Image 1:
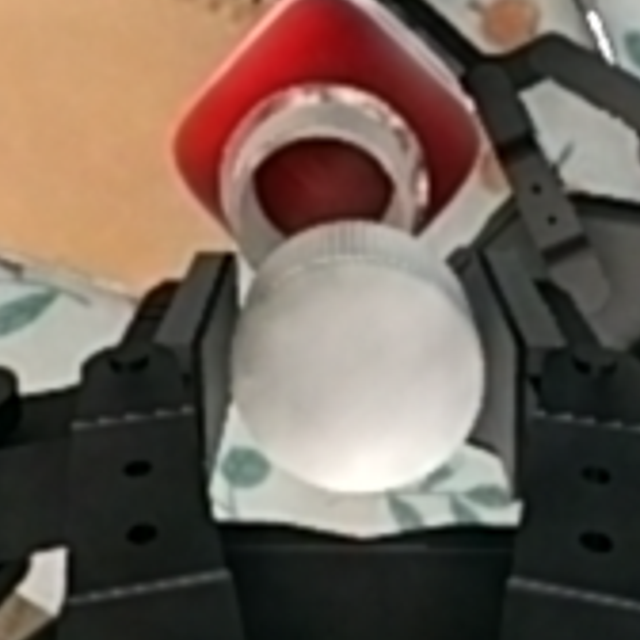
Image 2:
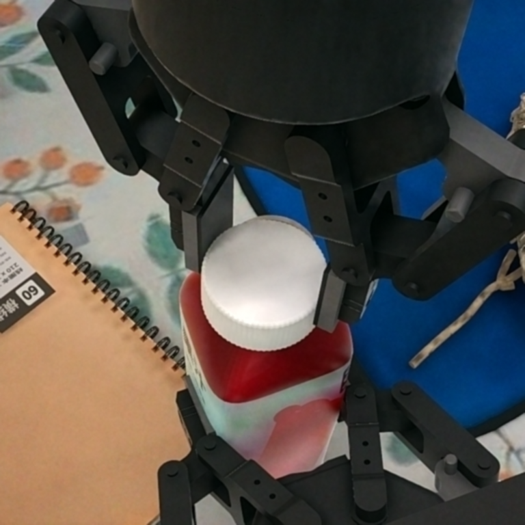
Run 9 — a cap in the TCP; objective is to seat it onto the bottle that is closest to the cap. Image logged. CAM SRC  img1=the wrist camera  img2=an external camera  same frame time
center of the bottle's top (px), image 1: (320, 215)
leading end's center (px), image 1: (354, 332)
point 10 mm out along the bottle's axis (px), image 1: (319, 235)
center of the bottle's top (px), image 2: (271, 254)
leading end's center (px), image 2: (262, 296)
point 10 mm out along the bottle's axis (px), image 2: (272, 239)
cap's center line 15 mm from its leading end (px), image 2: (264, 273)
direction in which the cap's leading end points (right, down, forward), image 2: [-0.04, 0.52, 0.85]
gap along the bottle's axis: 6.3 mm
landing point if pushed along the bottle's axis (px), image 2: (262, 304)
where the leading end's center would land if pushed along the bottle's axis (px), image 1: (354, 316)
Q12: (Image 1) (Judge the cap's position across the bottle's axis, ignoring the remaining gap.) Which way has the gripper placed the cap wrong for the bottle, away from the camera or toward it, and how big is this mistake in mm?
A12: Away from the camera, 19.2 mm.
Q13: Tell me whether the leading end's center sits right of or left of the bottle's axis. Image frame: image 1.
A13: right
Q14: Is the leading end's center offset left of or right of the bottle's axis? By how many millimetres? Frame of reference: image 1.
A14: right, 6.2 mm
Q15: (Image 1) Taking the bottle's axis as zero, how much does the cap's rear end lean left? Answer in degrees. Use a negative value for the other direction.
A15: 0
